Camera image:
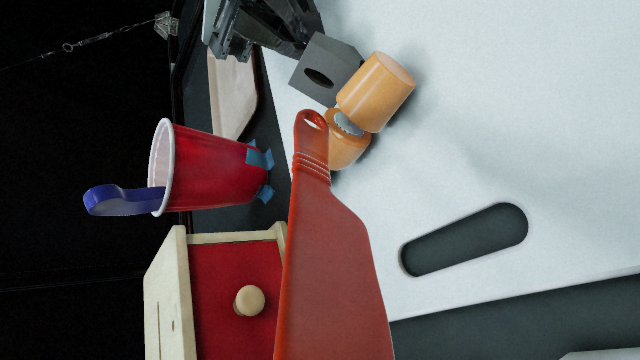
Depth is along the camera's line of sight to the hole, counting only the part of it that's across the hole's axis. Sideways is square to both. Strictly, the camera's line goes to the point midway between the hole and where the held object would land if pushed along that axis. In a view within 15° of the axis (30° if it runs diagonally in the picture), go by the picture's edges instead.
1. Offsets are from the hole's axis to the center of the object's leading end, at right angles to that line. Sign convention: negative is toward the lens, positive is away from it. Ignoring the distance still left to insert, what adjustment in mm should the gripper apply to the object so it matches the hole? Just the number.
-9.7
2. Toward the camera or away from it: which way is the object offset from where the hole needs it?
Away
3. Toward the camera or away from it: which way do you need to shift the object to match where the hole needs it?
Toward
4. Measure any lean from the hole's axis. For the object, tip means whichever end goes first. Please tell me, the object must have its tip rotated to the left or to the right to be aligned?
To the right.
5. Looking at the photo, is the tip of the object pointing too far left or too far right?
It's pointing too far left.
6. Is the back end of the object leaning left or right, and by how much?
Right, 10°
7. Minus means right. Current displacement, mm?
-4.8 mm
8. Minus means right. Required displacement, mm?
4.8 mm
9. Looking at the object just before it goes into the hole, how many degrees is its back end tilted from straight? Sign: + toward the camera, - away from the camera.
+9°
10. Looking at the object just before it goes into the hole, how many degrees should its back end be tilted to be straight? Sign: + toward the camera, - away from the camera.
-9°
